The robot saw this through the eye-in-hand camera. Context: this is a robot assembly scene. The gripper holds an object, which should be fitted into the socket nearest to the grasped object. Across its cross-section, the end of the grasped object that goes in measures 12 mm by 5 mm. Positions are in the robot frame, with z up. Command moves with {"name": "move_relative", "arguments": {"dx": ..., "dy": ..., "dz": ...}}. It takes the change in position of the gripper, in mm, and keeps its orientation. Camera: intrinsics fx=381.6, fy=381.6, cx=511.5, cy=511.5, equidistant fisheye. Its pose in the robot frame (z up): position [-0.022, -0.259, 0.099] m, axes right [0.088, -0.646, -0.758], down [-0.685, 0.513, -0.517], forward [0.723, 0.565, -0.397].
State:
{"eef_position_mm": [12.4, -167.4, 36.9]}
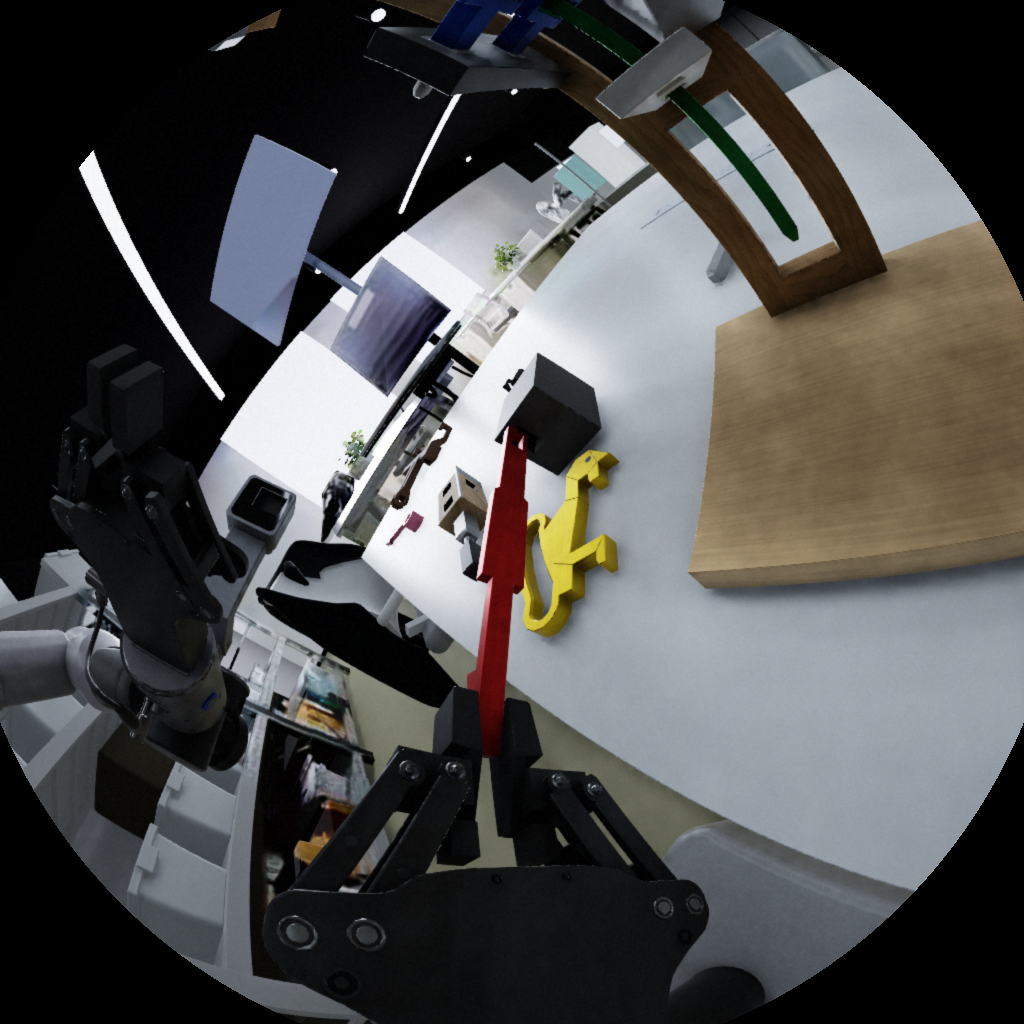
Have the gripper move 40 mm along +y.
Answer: {"name": "move_relative", "arguments": {"dx": 0.0, "dy": 40.0, "dz": 0.0}}
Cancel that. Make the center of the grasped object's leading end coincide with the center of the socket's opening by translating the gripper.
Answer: {"name": "move_relative", "arguments": {"dx": 2.1, "dy": 2.0, "dz": -8.6}}
